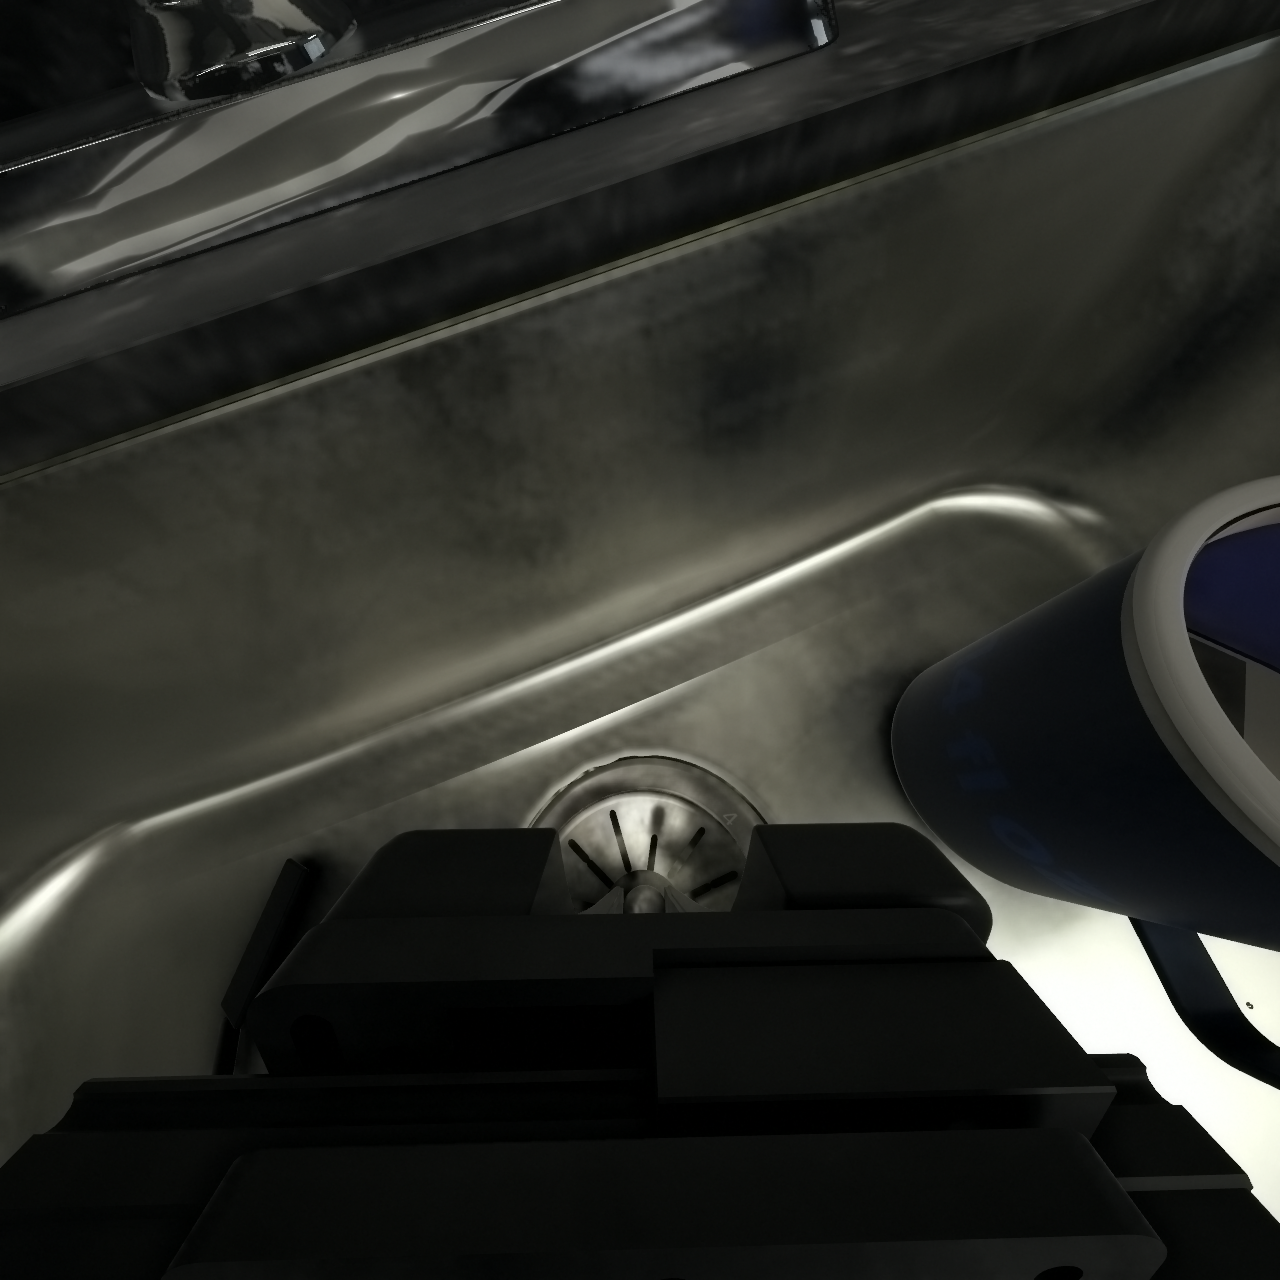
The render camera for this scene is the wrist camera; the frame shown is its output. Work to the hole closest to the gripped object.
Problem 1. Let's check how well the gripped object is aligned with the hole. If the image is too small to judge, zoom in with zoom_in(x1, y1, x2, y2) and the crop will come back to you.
zoom_in(400, 590, 1060, 1250)
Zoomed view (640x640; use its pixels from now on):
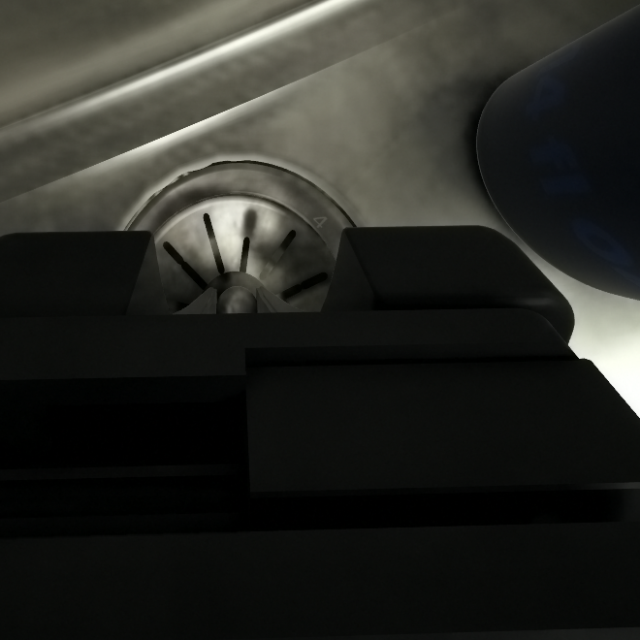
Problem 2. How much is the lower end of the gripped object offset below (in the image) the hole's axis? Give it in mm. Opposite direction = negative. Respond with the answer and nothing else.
+0.3
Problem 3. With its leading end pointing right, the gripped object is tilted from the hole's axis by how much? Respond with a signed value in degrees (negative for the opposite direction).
-8.2
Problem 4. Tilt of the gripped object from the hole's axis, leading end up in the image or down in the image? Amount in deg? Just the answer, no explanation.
down, 13.2°
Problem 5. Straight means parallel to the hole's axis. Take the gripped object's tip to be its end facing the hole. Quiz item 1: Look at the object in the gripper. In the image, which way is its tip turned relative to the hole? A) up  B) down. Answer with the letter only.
B
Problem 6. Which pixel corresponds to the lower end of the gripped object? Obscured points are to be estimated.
(235, 317)
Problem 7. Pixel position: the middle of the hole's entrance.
(238, 313)
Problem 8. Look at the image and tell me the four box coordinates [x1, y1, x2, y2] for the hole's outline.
[91, 157, 398, 532]
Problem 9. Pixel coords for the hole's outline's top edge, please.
(237, 156)
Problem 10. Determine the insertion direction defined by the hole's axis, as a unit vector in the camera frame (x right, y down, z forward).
[0.12, 0.41, 0.90]
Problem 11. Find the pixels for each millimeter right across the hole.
2.5
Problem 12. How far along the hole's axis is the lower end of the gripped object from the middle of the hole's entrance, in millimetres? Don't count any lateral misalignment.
Hard to tell from nearly end-on: probably 3 to 23 mm. A look from the side would help.
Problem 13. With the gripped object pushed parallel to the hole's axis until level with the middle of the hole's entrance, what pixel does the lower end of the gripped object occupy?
(236, 313)
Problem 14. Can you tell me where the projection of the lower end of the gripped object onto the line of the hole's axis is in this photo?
(236, 316)
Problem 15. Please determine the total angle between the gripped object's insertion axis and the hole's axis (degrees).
15.6°
